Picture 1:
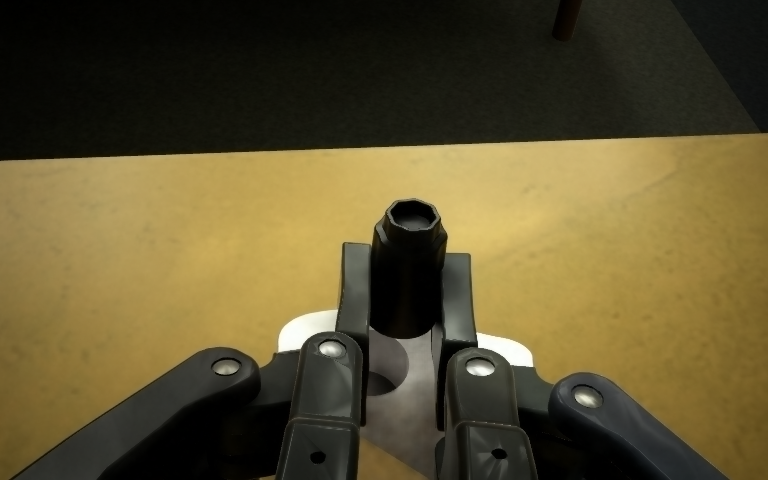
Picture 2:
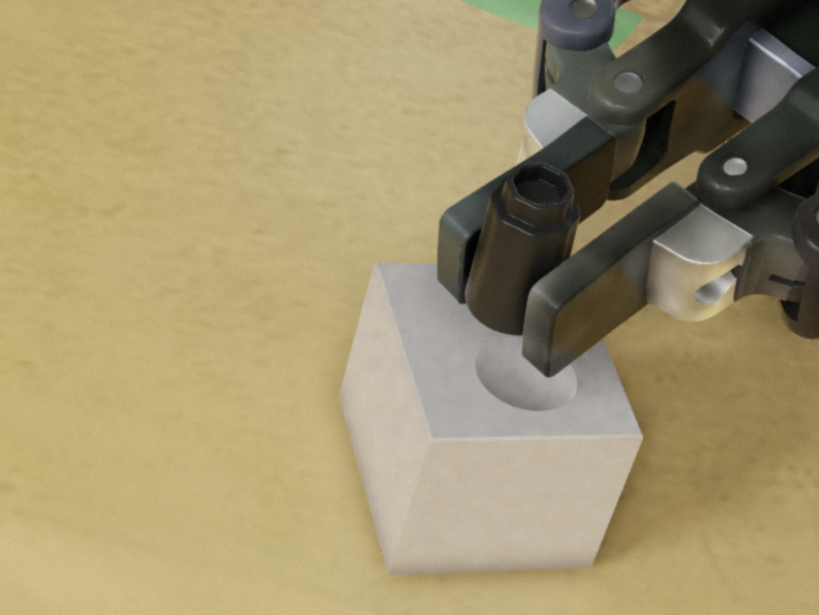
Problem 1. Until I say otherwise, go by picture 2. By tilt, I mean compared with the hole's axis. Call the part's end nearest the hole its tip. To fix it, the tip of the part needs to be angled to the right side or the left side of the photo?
It needs to be angled to the left side.

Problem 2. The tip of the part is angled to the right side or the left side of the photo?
It is angled to the right side.

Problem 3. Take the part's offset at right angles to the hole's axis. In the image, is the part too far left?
Yes

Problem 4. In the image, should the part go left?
No

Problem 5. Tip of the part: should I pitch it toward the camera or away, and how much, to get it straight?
Toward, 6°

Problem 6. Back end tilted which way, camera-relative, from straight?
Toward the camera.
